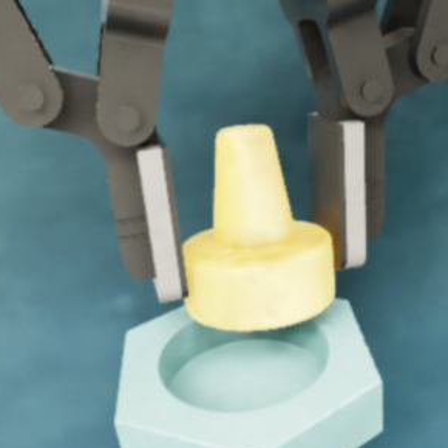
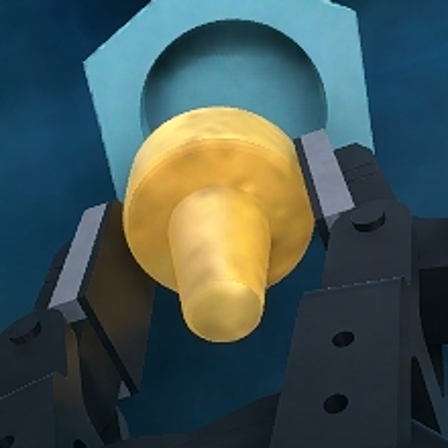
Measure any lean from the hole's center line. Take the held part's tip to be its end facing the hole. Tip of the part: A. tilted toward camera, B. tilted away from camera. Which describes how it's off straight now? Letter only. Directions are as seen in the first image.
A
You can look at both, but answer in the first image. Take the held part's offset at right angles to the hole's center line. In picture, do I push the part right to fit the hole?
No
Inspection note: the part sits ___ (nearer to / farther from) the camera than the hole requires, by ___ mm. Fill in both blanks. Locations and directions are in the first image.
Farther from, 14 mm
